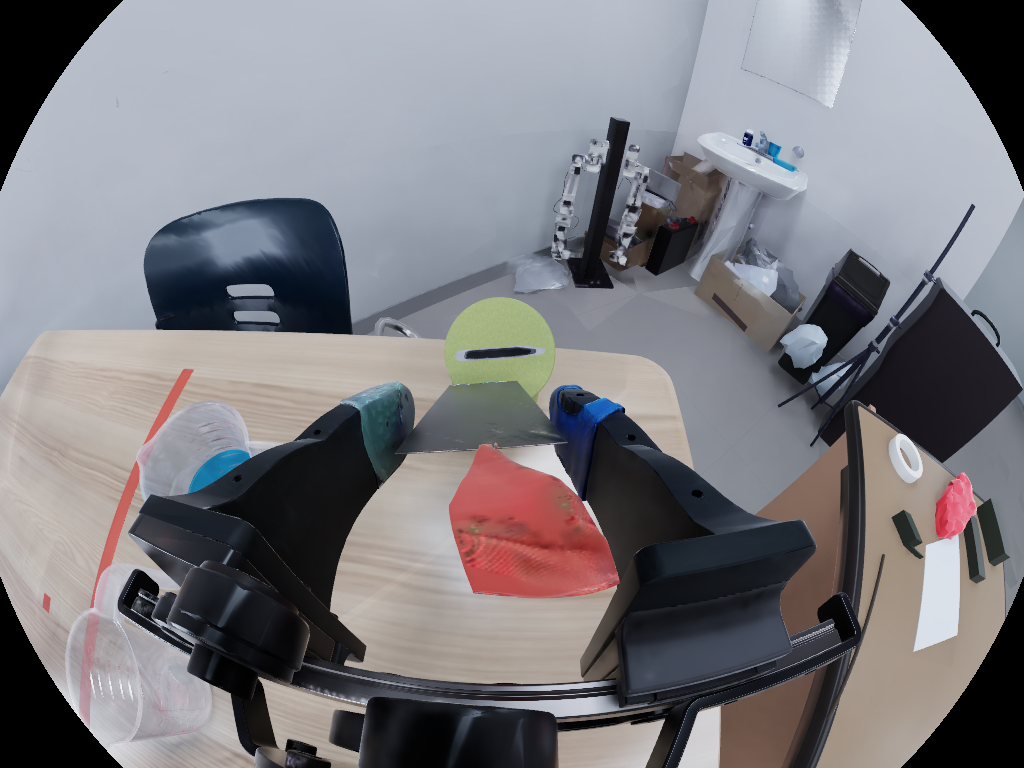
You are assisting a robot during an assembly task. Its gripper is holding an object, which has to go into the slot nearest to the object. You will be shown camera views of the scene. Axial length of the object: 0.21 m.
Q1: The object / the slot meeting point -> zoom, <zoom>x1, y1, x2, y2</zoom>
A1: <zoom>400, 300, 600, 500</zoom>
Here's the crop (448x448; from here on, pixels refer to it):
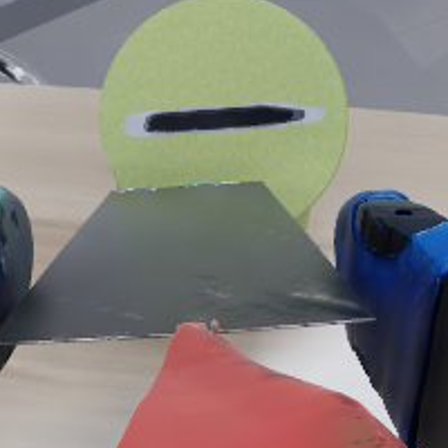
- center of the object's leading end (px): (186, 186)
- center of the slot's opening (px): (224, 118)
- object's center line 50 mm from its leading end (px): (190, 208)
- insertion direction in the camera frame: [-0.07, -0.09, 0.99]
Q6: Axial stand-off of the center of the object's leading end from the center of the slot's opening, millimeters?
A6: Can't tell exactly from nearly end-on: about 1 to 28 mm. A look from the side would help.
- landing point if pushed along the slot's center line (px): (186, 182)
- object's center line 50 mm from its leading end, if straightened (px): (185, 205)
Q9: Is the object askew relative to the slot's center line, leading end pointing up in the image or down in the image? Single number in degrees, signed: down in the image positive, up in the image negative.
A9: -1
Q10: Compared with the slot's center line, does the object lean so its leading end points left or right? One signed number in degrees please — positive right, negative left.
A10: -1
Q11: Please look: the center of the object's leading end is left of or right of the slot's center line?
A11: left
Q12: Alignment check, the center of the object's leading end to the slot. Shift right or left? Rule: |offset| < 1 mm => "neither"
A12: right
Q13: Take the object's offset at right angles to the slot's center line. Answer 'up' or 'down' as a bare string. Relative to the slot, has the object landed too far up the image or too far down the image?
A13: down
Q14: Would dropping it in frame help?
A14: No
